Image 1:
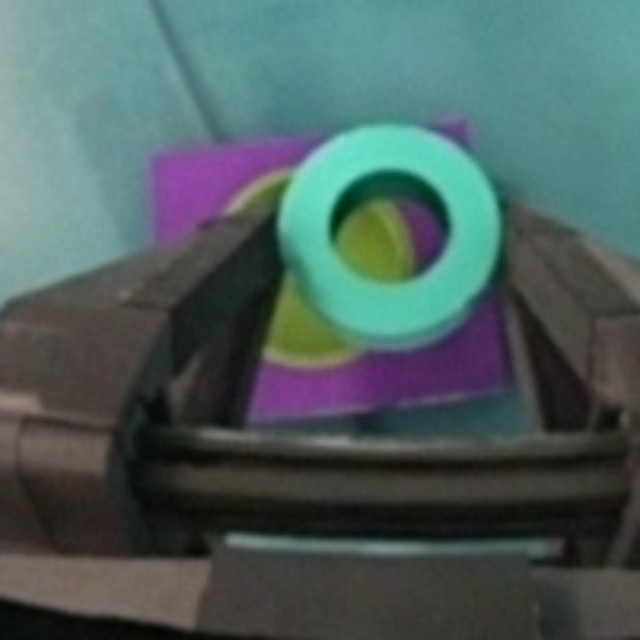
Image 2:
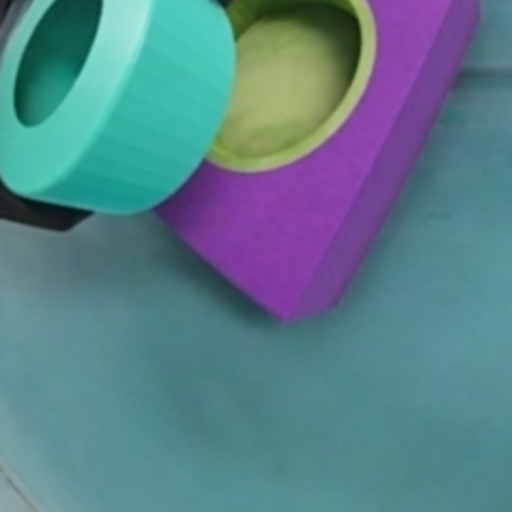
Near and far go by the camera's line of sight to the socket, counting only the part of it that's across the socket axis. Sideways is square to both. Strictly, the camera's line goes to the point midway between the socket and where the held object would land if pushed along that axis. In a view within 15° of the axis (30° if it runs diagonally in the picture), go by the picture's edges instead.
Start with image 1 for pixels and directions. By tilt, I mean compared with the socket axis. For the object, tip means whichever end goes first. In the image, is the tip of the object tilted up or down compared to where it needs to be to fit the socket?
down
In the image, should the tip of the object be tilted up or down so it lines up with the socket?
up
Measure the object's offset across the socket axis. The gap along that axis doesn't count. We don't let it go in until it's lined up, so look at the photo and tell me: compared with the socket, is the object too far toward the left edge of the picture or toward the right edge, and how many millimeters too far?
Toward the right edge, 19.6 mm
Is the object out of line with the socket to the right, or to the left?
right
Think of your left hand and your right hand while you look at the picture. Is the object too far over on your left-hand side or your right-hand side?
It's too far over on the right-hand side.
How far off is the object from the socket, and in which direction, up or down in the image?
1.4 mm down
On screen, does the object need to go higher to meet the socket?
Yes
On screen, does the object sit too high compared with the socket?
No
